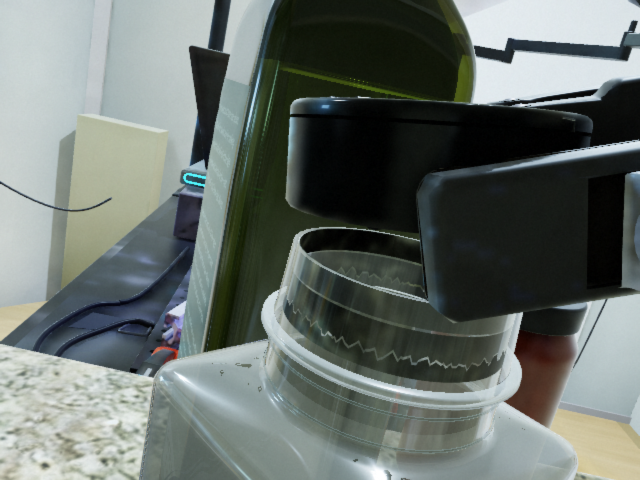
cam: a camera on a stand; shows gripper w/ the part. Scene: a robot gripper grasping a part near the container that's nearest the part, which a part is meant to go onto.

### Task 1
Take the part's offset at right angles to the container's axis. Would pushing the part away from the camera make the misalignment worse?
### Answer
No

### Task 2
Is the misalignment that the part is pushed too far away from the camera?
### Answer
No

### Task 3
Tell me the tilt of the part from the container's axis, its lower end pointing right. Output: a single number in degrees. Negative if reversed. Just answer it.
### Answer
9

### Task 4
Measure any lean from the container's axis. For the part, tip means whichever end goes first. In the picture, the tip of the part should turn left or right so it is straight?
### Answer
left

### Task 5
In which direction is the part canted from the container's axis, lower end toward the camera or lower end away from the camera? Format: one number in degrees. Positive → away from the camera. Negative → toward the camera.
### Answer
-1

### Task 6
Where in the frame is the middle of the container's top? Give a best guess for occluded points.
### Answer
(407, 260)

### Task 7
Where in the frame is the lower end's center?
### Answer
(424, 209)

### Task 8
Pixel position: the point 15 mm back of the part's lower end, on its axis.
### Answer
(432, 132)

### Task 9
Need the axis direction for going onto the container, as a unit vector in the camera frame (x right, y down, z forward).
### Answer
[-0.21, 0.94, 0.25]

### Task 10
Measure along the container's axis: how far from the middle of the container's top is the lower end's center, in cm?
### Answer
1.2 cm

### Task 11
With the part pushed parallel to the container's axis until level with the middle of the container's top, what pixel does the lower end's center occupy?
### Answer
(409, 264)

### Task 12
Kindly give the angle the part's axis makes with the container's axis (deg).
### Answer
9°
